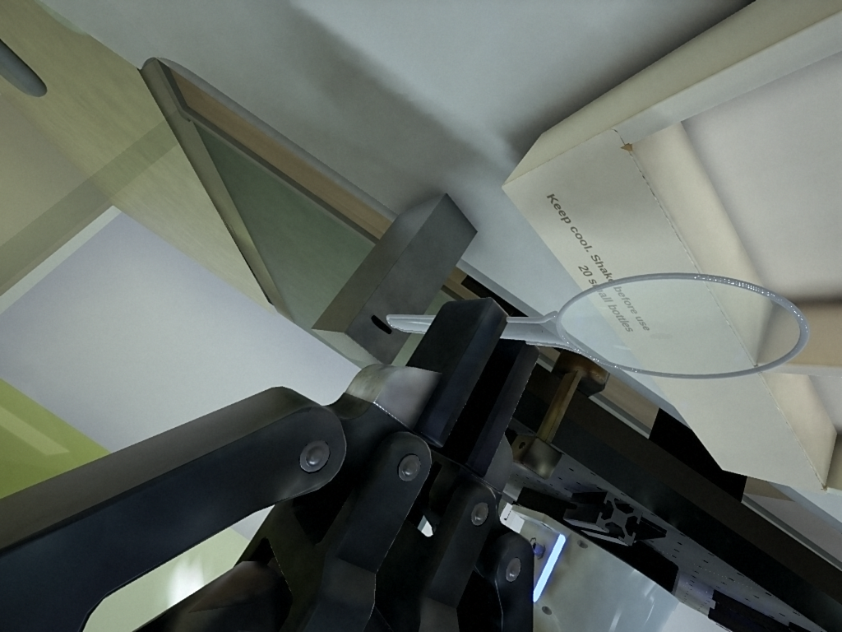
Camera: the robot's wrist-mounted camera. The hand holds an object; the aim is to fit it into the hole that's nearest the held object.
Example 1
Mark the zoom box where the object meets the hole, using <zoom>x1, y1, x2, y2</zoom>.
<zoom>340, 240, 440, 340</zoom>
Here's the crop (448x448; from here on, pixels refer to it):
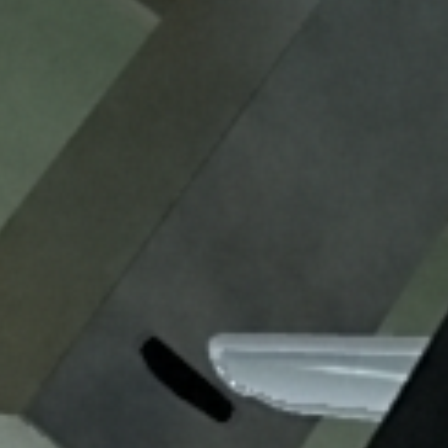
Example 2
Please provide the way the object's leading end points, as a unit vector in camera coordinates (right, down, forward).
[-0.56, 0.00, 0.83]
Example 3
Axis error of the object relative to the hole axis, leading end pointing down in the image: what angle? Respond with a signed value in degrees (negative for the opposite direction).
0
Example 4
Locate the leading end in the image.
(230, 375)
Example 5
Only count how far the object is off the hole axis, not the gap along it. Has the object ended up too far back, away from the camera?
Yes
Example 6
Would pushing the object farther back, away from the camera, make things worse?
Yes
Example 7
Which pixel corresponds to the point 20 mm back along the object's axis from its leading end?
(351, 380)
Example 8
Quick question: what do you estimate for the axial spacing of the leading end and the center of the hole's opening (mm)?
3.5 mm
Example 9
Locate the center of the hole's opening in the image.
(186, 382)
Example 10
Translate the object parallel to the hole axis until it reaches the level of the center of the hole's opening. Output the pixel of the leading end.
(212, 374)
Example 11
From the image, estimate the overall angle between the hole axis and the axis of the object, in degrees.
1°
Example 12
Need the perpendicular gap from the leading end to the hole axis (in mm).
2.8 mm
